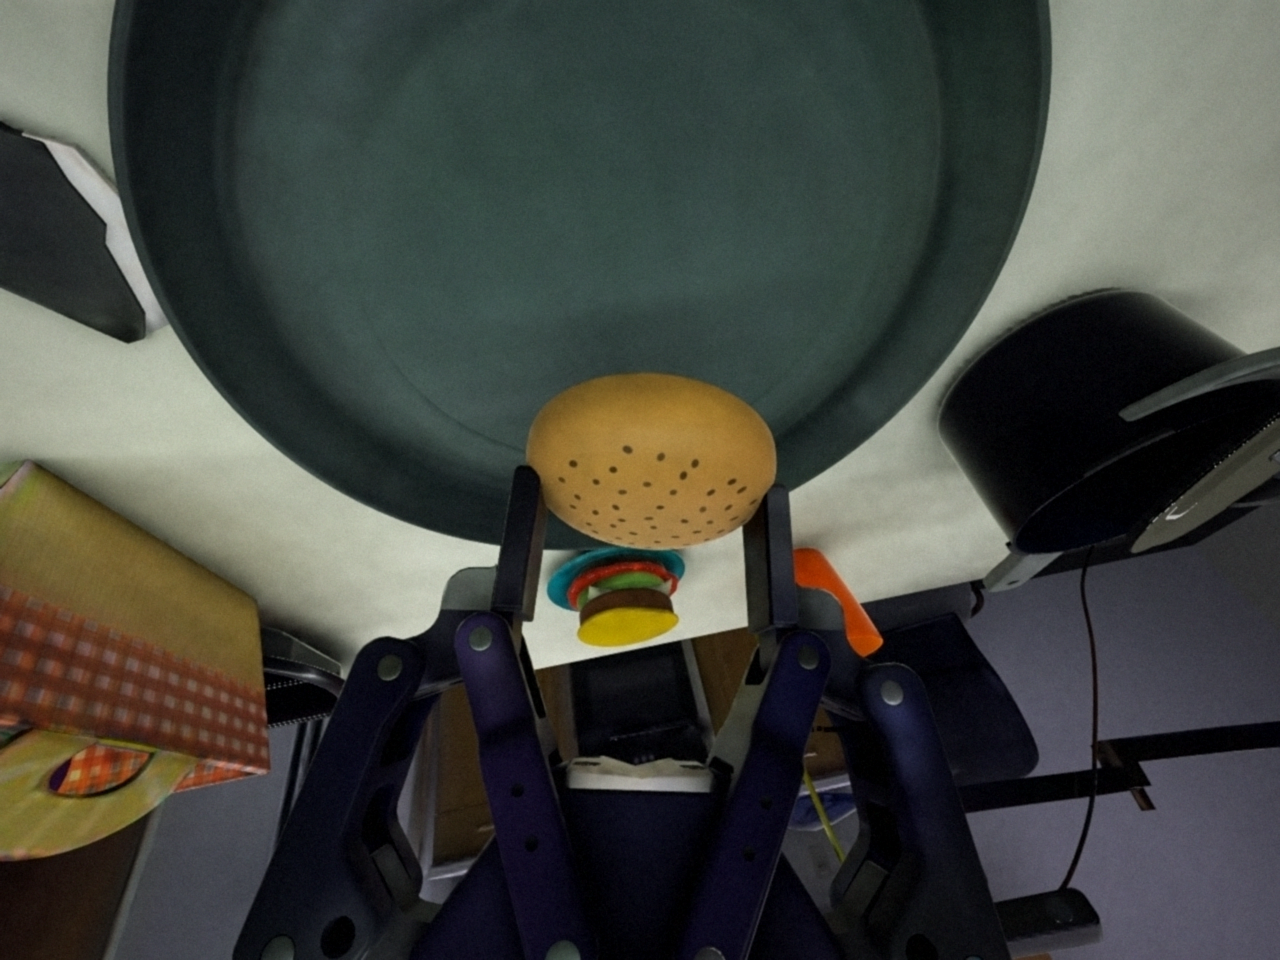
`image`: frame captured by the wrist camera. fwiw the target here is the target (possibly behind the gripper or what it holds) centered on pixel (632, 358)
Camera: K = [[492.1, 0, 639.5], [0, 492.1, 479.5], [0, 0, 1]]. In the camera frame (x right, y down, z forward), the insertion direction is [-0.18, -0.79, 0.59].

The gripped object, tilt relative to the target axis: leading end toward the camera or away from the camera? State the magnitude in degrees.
0°
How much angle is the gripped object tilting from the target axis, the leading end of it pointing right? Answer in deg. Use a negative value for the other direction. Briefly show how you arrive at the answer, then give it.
Leading end at [651, 456]
20 mm back along its center line: [646, 517]
If it were straight, that would be at [665, 514]
The difference has a component of 19.8 px left
At about 3.84 px/mm, that's 19.8 / 3.84 = 5.2 mm
Its tail end leans asin(5.2 / 20) = 15° that way, so its leading end points right
So: 15
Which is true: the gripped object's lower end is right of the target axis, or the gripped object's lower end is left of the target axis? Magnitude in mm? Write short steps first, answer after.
Leading end at [651, 456], target at [632, 358]
Gap along the axis ≈ 41.6 mm
Pushed straight in, it lands at [627, 361]
Its miss has a component of 5.8 px left
Scale that way ≈ 3.01 px/mm
Offset = 5.8 / 3.01 = 1.9 mm
So: left, 1.9 mm
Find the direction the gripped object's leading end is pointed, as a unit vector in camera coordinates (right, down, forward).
[0.08, -0.83, 0.56]
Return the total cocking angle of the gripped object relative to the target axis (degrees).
15°
